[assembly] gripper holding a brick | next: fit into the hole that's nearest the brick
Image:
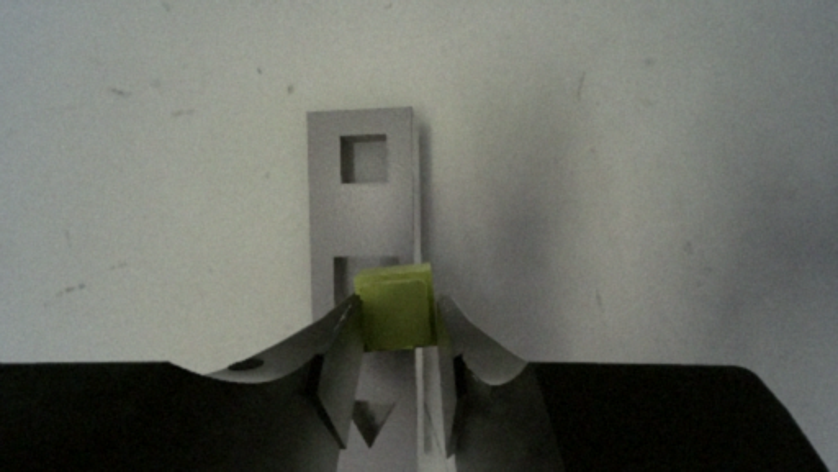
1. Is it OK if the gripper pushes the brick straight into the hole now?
Not yet. Swing the brick's back end 6.1° left and 2.6° toward the top of the picture, pivoting on its leading end. Roll it 4.0° clockwise, as seen from its back end. Shift the brick 17.2 mm left and 3.0 mm toward the top of the picture. Then slide it straight in.

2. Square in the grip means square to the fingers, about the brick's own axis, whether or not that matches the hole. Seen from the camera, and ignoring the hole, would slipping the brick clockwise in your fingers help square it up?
Yes

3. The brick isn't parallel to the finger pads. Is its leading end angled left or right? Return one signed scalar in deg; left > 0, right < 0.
-0.1
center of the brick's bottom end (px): (398, 299)
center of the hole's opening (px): (366, 289)
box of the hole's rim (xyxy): [333, 255, 400, 323]
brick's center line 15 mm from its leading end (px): (396, 309)
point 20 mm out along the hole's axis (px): (354, 298)
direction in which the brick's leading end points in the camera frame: [-0.01, -0.08, 1.00]

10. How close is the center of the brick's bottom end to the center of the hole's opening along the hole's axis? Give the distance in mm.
Can't tell exactly from this far: probably 0 to 12 mm. A closer look would settle it.
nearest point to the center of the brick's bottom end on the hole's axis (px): (362, 292)
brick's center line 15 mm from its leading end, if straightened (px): (393, 307)
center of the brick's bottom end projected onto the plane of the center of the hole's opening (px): (400, 296)
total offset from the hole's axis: 17.4 mm
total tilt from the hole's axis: 6.6°
